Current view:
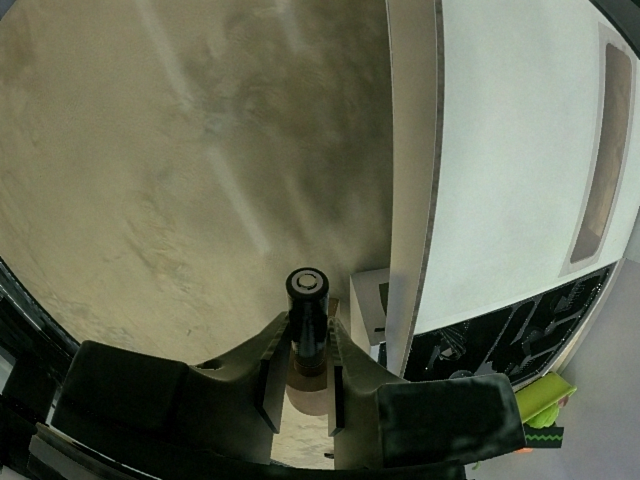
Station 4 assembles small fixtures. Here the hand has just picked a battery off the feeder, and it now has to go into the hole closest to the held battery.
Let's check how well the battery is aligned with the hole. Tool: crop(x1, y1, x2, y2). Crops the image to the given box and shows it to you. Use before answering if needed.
crop(240, 270, 390, 420)
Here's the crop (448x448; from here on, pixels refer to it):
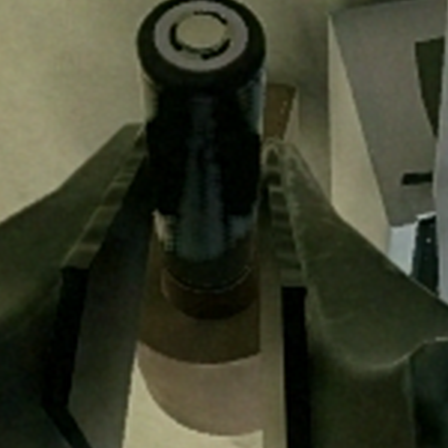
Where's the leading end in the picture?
(207, 254)
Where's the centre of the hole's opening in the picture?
(213, 274)
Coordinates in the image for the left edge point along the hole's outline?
(160, 284)
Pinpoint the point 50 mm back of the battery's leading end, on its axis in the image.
(203, 101)
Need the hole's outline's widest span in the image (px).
104 px
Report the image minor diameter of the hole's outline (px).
87 px
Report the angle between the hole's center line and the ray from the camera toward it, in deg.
32.1 deg
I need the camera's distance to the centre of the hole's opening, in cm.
18.1 cm
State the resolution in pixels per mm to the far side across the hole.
4.0
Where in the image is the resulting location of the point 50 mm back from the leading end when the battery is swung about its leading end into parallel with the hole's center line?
(174, 80)
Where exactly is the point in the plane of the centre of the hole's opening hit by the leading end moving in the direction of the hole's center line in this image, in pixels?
(211, 276)
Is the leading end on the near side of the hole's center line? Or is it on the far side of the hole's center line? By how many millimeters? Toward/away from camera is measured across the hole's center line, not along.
near side, 0.3 mm
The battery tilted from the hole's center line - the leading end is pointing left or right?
left
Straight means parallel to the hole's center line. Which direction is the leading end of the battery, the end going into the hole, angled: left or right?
left
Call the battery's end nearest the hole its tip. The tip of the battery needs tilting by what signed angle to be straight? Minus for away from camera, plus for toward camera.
+5.9°
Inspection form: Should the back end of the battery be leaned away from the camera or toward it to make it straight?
The back end should be leaned 5.9° away from the camera.
